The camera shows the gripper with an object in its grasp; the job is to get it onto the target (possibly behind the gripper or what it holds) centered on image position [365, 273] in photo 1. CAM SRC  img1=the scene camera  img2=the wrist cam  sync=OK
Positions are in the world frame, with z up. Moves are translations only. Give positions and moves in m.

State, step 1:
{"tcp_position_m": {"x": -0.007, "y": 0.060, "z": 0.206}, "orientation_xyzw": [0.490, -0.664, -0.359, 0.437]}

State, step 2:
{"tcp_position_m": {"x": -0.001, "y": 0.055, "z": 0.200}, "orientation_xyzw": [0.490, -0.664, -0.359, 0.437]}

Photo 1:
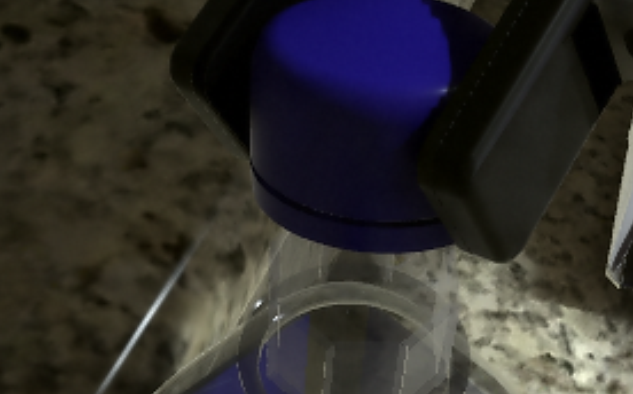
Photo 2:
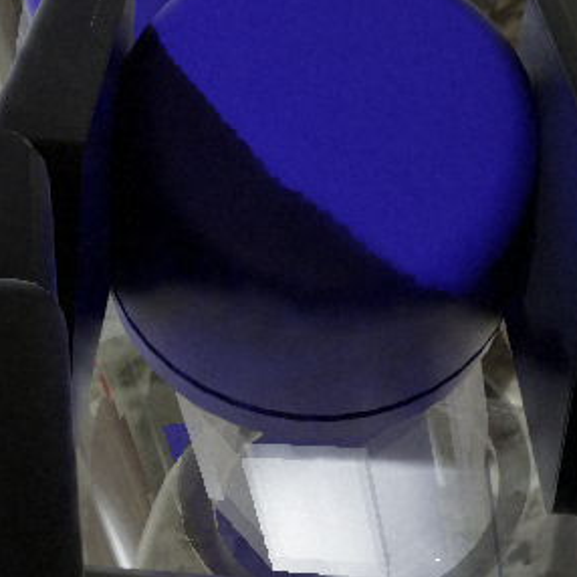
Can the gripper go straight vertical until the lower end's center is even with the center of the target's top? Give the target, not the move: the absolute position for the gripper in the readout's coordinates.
{"x": -0.001, "y": 0.055, "z": 0.186}
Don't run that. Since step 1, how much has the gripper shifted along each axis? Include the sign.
{"x": 0.006, "y": -0.005, "z": -0.006}
